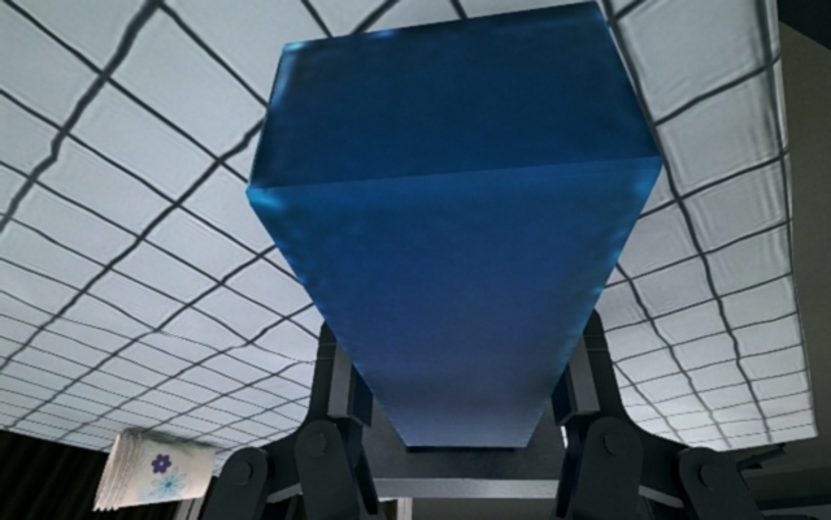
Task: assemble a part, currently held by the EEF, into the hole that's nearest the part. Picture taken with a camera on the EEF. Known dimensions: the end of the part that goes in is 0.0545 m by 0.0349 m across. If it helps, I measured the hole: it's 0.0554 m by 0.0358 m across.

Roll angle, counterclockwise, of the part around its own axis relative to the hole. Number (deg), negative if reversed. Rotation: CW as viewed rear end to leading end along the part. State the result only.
-1
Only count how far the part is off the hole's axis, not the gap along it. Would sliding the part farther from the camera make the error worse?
No
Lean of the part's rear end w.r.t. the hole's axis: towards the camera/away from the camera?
towards
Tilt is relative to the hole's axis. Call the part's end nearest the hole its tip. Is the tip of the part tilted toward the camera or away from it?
away
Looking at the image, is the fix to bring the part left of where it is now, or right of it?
The fix is to bring it left.
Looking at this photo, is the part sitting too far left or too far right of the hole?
It's sitting too far right.
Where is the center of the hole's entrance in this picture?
[457, 415]
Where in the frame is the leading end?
[462, 406]
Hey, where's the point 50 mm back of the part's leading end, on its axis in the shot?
[459, 368]
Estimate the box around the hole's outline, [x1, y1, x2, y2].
[402, 380, 517, 453]
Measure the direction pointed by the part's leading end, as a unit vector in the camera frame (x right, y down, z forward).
[0.12, 0.58, 0.80]
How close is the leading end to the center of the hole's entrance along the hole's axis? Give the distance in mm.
19 mm
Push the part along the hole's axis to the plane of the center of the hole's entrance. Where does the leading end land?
[463, 421]
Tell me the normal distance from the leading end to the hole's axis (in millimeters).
4 mm
